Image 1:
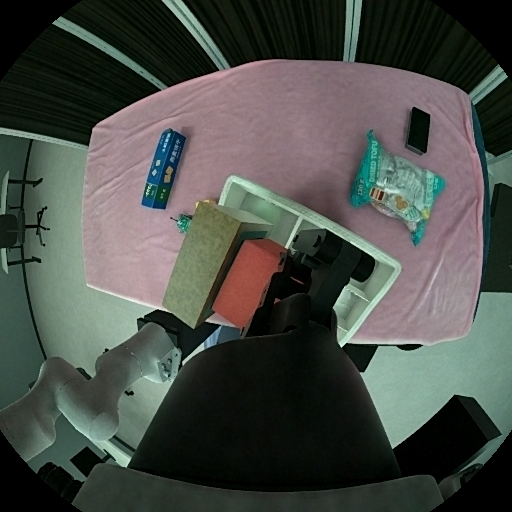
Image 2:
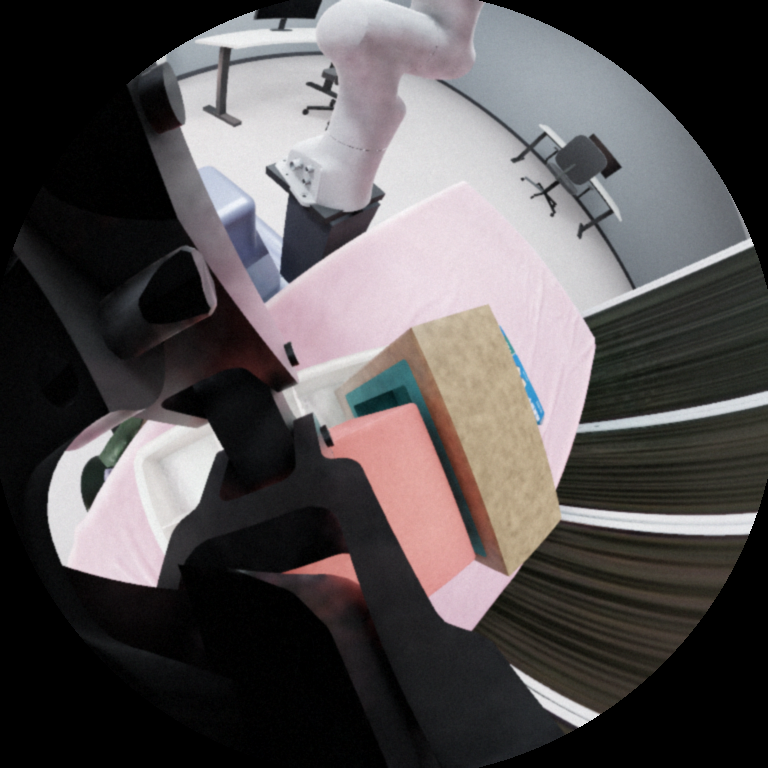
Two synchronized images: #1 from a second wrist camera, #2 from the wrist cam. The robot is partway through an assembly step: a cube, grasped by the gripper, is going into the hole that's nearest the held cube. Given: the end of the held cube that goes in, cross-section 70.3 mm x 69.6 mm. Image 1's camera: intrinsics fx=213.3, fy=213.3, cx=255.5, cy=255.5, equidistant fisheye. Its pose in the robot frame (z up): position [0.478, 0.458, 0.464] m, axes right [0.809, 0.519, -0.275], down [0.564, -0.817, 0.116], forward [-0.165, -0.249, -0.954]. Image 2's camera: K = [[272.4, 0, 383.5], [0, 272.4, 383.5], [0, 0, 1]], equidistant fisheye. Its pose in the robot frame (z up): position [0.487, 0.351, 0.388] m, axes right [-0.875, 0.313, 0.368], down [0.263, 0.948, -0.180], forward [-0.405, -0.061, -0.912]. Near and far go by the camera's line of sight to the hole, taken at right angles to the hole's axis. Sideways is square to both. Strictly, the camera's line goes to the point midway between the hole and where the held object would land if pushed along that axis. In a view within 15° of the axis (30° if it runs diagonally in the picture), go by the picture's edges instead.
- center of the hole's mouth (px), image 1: (238, 269)
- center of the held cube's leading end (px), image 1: (242, 270)
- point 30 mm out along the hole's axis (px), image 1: (264, 284)
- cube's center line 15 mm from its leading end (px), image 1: (255, 278)
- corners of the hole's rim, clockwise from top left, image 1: (241, 240), (263, 237), (237, 289), (209, 309)
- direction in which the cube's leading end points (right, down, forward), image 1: [-0.83, -0.50, 0.25]
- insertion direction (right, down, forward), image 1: [-0.86, -0.48, 0.19]
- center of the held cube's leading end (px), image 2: (404, 479)
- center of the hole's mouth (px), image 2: (401, 463)
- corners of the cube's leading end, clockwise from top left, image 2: (351, 418), (417, 400), (478, 557), (397, 521)
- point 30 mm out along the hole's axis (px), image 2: (348, 491)
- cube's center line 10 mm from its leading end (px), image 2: (387, 490)
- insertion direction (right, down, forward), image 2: [0.84, -0.36, 0.41]
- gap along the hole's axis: 5.5 mm
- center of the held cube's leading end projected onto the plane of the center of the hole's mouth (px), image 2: (414, 474)
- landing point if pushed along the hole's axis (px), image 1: (237, 267)

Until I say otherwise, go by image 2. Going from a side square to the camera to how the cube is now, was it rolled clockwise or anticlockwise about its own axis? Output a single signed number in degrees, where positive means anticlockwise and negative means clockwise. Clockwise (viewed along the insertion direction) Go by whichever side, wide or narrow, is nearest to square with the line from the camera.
-20.3

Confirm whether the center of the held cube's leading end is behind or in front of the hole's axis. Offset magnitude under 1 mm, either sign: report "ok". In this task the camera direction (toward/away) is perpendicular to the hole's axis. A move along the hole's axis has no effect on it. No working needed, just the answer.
in front

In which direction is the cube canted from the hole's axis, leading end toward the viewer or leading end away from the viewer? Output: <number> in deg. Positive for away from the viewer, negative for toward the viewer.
3.9

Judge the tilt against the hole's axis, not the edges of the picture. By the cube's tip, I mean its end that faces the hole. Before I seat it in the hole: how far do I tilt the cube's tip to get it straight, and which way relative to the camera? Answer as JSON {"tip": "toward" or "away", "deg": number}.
{"tip": "toward", "deg": 3.9}
